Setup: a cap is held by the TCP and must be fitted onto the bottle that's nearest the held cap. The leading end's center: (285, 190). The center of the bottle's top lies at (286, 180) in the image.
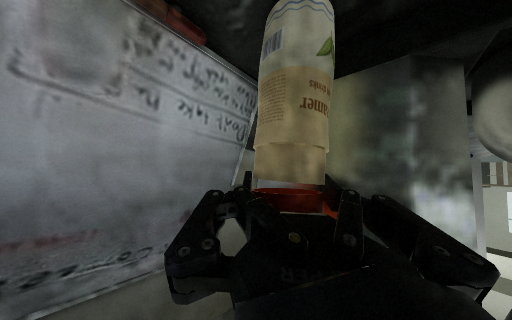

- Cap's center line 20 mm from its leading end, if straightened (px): (284, 209)
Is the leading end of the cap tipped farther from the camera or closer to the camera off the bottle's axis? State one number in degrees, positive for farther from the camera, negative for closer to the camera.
1
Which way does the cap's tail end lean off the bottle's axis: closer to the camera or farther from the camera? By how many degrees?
Closer, 1°
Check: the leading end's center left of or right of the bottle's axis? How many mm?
0 mm
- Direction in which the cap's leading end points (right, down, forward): [0.02, -0.99, 0.11]
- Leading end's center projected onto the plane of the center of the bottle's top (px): (286, 180)
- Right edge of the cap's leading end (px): (322, 191)
